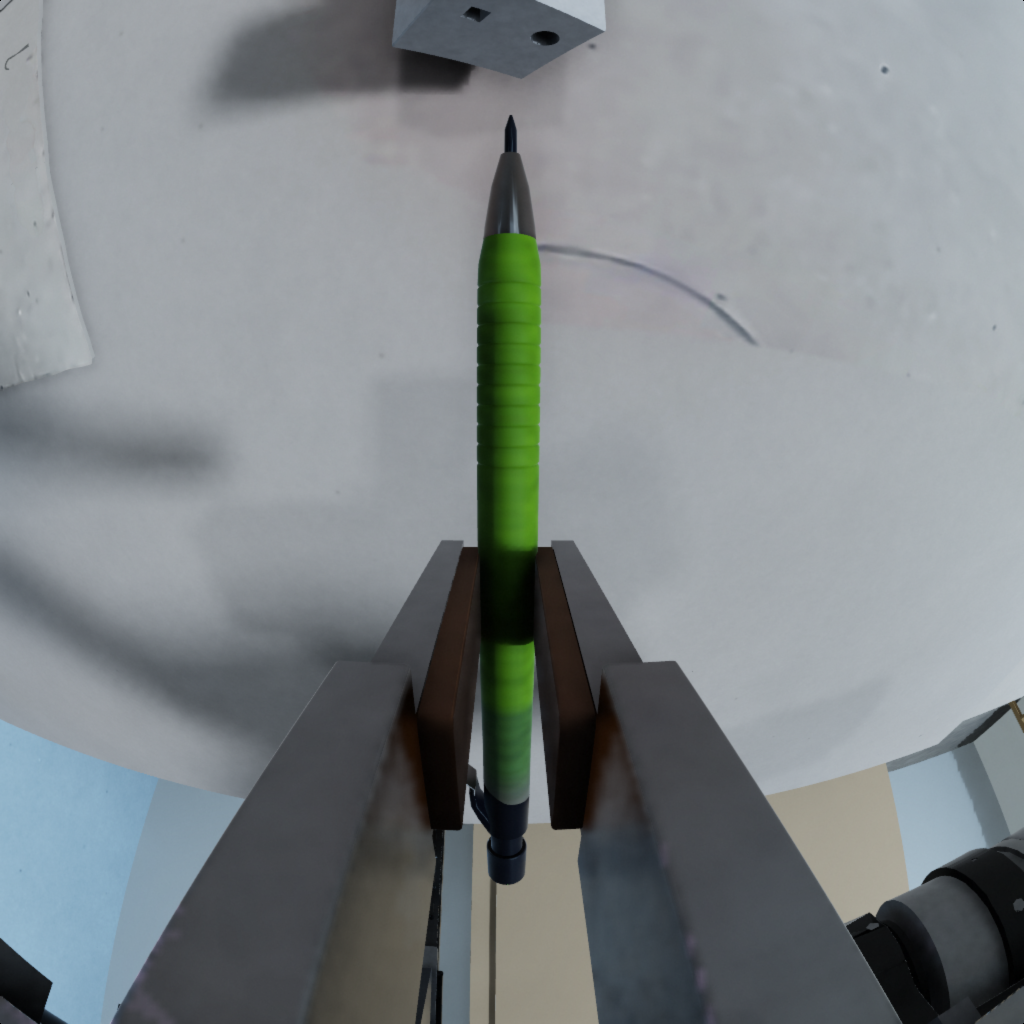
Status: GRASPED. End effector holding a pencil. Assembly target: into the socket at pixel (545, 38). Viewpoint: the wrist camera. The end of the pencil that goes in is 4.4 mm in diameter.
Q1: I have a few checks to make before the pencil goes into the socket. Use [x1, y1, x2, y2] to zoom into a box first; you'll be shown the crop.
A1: [310, 0, 590, 280]
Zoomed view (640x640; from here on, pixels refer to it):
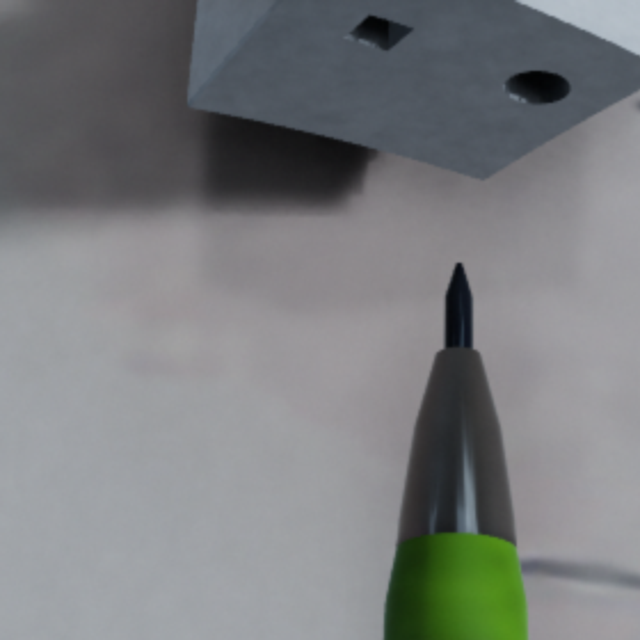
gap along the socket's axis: 18.4 mm
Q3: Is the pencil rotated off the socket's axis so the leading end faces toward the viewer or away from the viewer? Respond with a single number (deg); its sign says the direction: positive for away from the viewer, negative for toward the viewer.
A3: 5
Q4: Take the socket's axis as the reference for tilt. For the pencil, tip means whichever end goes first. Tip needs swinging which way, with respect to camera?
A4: Toward the camera.
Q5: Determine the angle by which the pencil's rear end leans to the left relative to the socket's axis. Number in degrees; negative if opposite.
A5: 0
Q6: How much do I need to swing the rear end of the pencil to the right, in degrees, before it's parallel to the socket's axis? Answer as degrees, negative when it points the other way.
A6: 0
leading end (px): (459, 264)
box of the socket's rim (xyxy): [504, 70, 570, 104]
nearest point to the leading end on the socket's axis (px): (539, 277)
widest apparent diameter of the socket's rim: 67 px
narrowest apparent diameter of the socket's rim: 33 px
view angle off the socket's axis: 55°
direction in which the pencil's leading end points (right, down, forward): [0.01, -0.97, -0.25]
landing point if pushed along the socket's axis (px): (461, 72)
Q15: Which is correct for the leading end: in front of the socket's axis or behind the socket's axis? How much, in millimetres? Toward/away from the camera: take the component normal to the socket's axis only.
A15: in front, 2.3 mm
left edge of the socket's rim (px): (503, 87)
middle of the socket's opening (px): (537, 87)
